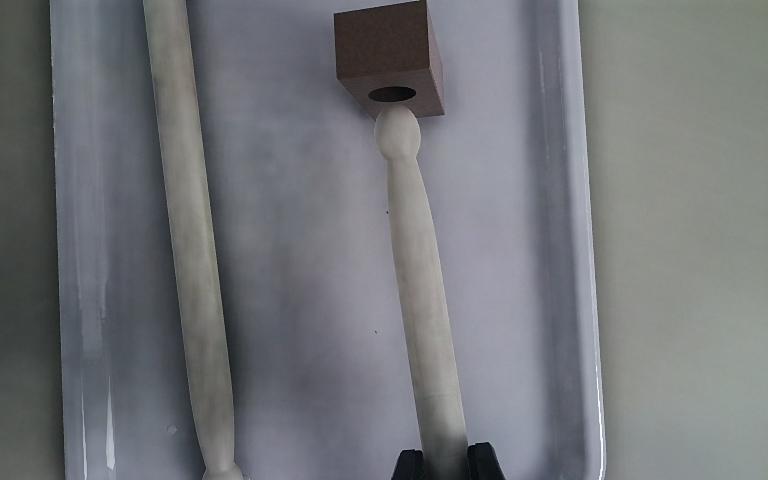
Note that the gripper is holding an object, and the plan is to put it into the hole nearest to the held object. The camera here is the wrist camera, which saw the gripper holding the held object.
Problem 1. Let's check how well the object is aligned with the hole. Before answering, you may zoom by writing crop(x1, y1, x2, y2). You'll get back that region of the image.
crop(240, 50, 490, 300)
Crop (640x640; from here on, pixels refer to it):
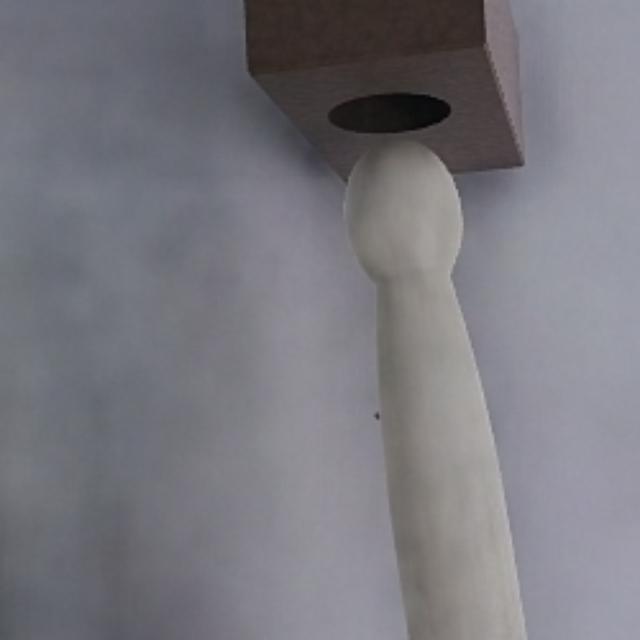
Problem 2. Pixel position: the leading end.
(391, 140)
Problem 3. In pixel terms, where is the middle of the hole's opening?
(389, 114)
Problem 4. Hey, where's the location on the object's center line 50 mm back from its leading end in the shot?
(453, 543)
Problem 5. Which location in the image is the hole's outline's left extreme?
(327, 118)
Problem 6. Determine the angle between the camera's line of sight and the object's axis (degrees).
72°
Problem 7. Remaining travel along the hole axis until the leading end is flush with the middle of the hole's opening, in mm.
4.0 mm
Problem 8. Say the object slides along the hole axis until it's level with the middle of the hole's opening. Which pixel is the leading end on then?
(389, 108)
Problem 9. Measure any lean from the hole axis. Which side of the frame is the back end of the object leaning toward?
Right
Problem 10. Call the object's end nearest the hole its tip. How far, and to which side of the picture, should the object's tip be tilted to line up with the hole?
6° to the right
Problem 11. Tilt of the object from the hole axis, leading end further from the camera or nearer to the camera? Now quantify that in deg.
further, 1°
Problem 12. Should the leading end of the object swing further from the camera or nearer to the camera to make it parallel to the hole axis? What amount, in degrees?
nearer, 1°
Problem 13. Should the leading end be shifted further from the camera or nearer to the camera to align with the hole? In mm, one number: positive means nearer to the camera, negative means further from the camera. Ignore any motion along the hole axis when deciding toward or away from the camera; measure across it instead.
-2.3
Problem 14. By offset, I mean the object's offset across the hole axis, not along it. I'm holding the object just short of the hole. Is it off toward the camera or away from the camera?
It's off toward the camera.
